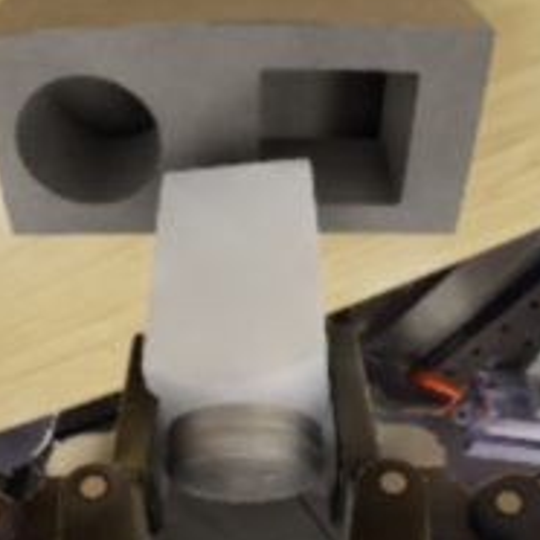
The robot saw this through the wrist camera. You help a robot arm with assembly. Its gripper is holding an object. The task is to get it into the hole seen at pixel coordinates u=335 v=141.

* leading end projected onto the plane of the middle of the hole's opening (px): (245, 192)
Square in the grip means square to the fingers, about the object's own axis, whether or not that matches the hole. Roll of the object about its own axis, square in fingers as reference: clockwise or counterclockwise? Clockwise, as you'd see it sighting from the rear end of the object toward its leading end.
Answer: counterclockwise
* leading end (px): (245, 214)
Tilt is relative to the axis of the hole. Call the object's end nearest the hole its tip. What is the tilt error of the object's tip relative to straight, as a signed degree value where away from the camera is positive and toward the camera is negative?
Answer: -11.5°
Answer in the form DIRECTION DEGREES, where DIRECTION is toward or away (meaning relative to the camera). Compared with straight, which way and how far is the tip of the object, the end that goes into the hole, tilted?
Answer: toward 11.5
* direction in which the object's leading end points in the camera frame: [0.02, -0.78, 0.63]
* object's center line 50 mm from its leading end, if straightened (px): (244, 374)
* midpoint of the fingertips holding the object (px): (245, 363)
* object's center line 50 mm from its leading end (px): (245, 401)
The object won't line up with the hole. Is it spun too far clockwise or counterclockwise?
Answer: It's spun 8.0° too far counterclockwise.
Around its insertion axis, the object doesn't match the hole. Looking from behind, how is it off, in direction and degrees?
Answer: Counter-clockwise by 8.0°
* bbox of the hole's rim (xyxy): [258, 68, 420, 205]
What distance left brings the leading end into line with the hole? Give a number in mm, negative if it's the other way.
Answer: -23.6
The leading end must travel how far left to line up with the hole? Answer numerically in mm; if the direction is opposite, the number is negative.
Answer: -23.6
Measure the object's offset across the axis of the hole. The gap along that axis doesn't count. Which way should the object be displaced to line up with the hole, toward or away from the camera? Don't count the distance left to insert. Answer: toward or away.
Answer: toward
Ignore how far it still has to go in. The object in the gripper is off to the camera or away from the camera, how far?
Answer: Away from the camera, 12.7 mm.
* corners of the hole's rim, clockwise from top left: (258, 68), (420, 72), (400, 205), (258, 204)
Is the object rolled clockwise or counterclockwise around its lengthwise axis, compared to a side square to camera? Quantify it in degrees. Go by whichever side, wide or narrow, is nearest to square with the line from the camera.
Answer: counterclockwise, 8.3 deg
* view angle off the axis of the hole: 31.1 deg
